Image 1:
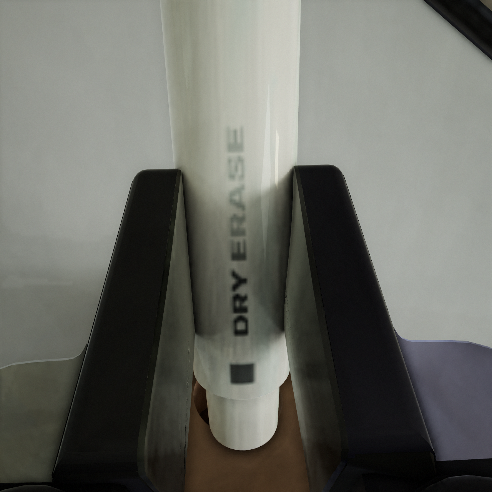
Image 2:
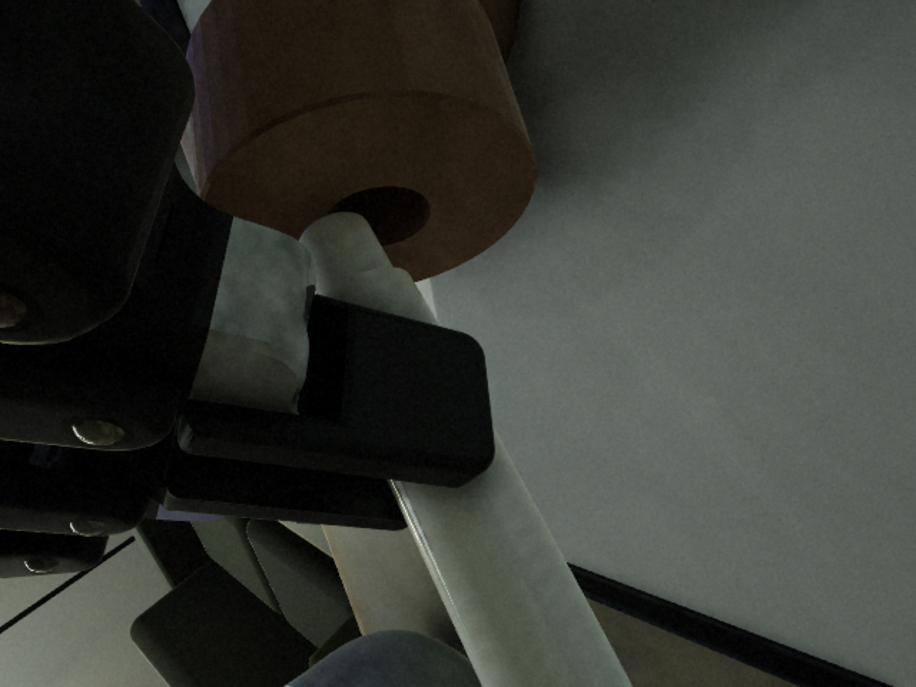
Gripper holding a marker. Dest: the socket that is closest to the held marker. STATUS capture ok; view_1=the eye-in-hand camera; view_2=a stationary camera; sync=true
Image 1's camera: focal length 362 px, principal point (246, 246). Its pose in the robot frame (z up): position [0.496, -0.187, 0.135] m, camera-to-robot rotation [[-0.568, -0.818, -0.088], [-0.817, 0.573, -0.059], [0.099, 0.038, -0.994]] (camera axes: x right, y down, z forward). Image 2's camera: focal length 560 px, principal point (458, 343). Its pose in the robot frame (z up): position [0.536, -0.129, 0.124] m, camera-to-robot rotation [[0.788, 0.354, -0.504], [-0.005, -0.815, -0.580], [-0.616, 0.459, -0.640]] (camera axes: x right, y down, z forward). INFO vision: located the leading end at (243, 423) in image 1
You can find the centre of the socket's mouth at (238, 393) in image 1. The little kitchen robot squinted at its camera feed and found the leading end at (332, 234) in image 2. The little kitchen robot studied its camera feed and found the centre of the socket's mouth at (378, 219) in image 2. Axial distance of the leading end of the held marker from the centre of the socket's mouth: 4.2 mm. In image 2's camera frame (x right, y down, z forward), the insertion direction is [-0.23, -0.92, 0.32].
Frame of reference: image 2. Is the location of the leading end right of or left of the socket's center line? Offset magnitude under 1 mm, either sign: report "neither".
Left

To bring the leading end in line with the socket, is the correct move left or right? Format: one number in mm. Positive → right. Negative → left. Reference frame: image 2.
9

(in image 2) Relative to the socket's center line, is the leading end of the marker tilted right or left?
Left
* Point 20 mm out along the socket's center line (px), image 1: (251, 328)
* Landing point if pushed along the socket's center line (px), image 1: (240, 436)
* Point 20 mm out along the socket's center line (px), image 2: (399, 315)

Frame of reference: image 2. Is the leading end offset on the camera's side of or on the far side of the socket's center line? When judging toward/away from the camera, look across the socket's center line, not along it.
Camera's side

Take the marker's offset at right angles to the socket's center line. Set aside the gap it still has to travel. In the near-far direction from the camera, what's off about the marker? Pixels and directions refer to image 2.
It's too near the camera.
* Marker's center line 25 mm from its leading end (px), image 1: (240, 311)
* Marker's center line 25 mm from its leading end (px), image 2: (391, 353)
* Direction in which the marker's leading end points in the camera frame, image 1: [0.02, 0.94, 0.34]
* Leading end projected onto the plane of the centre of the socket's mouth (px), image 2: (328, 214)

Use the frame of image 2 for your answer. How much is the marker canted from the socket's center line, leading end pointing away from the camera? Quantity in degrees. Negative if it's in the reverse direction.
2

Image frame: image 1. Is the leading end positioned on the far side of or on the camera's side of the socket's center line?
Camera's side

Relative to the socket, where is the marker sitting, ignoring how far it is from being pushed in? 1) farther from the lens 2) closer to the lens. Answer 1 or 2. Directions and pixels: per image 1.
2

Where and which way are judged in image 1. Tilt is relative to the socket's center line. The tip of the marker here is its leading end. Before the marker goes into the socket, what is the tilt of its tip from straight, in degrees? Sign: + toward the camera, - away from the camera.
+9°
